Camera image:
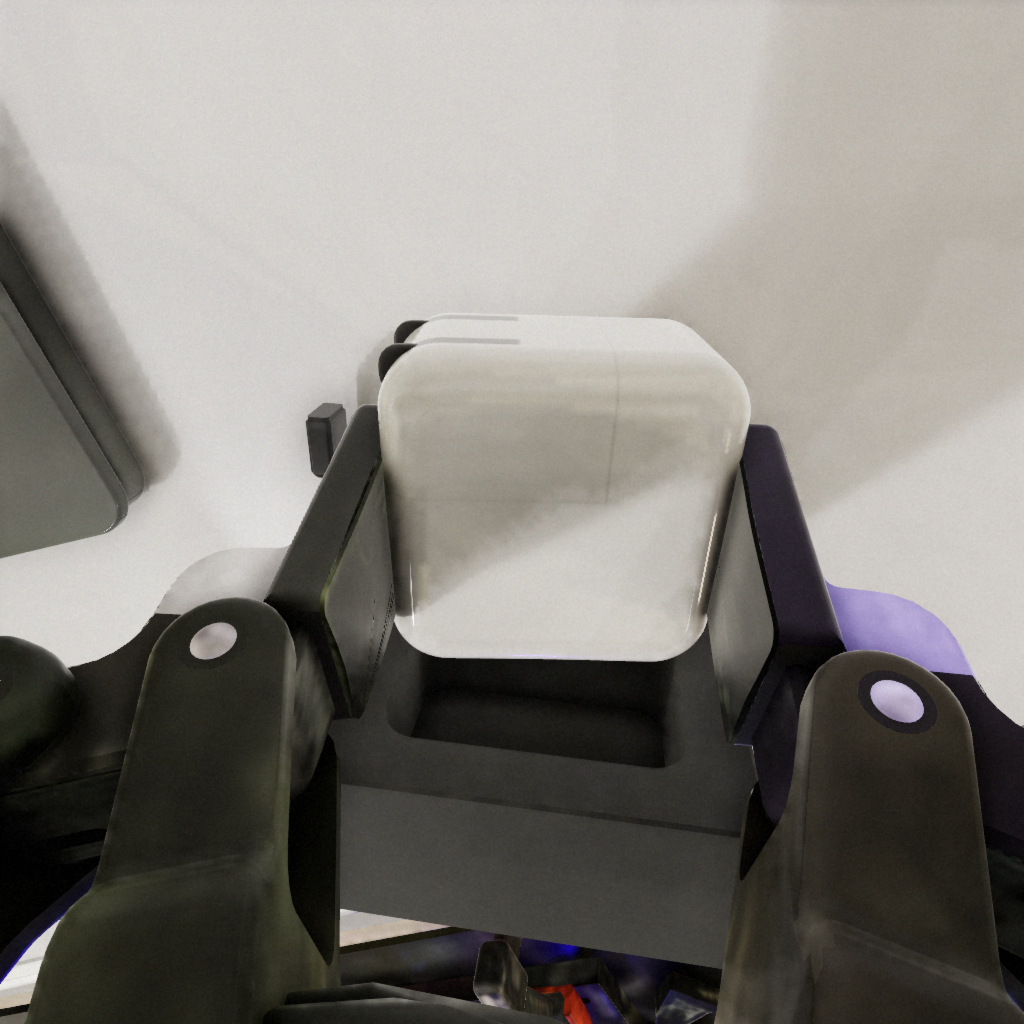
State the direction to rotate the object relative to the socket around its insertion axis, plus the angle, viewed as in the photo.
clockwise, 8°

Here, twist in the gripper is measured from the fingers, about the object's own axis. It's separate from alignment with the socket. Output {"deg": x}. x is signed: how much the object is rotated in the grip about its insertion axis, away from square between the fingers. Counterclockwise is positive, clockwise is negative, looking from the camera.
{"deg": 6}
